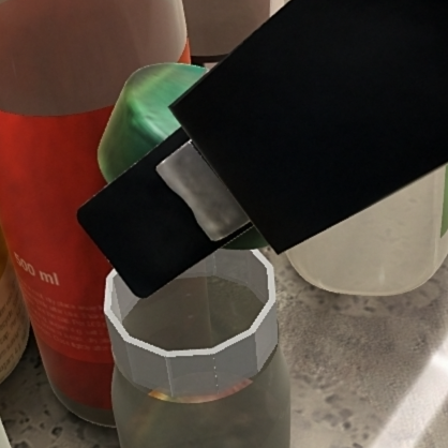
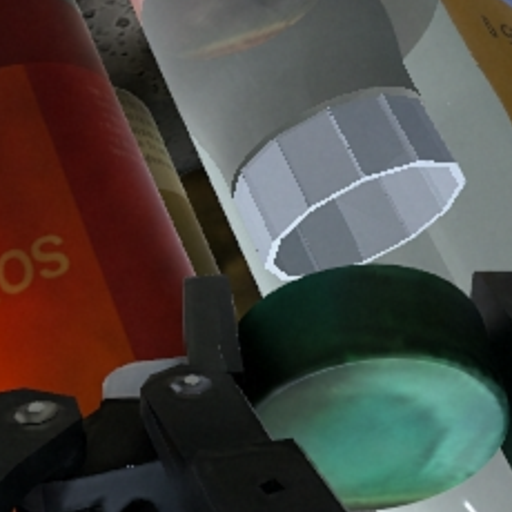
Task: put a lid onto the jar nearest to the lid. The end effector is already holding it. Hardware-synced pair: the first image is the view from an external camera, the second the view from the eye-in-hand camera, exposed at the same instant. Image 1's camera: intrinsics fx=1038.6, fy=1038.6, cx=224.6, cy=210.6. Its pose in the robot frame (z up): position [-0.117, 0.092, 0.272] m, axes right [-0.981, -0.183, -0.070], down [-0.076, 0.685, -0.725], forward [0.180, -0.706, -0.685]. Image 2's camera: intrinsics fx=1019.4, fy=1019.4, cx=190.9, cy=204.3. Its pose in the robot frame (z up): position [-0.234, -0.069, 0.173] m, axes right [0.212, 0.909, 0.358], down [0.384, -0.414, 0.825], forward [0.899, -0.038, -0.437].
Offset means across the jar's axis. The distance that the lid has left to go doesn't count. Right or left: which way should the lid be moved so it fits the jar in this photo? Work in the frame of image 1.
left
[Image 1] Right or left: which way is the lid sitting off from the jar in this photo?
right
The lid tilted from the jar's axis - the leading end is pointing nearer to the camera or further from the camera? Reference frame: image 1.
Nearer
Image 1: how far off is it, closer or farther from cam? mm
farther, 10.6 mm
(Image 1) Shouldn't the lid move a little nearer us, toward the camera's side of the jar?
Yes
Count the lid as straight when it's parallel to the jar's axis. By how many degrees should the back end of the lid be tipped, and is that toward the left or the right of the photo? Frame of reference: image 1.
27°, toward the left.
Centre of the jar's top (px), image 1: [189, 288]
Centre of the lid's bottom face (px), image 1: [193, 186]
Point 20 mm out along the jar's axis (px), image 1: [180, 220]
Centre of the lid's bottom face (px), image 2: [352, 350]
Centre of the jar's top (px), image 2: [365, 224]
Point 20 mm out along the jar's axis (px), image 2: [419, 328]
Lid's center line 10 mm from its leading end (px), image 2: [362, 401]
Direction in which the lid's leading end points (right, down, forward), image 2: [-0.03, -0.67, 0.74]
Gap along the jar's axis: 0.0189 m
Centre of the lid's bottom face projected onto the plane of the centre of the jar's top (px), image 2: [304, 251]
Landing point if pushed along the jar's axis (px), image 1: [201, 250]
